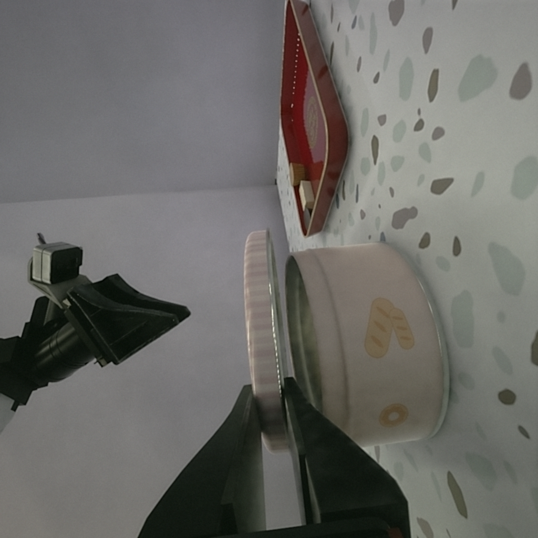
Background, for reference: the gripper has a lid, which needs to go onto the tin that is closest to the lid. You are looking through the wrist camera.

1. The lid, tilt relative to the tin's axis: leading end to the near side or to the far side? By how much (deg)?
near side, 7°
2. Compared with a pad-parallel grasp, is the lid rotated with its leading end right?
yes
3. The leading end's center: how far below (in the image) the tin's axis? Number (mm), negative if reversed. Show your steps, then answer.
Leading end at [282, 332], tin at [298, 344]
Gap along the axis ≈ 12.5 mm
Pushed straight on, it lands at [301, 330]
Its miss has a component of 13.8 px toward the top of the picture
Scale that way ≈ 1.5 px/mm
Offset = 13.8 / 1.5 = 9.2 mm
Final answer: -9.2
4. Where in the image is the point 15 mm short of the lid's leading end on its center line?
[259, 335]
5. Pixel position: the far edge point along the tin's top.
[288, 344]
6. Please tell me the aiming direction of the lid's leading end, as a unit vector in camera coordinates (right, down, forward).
[0.99, -0.11, -0.05]
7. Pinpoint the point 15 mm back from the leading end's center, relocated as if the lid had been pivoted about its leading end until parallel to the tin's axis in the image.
[259, 335]
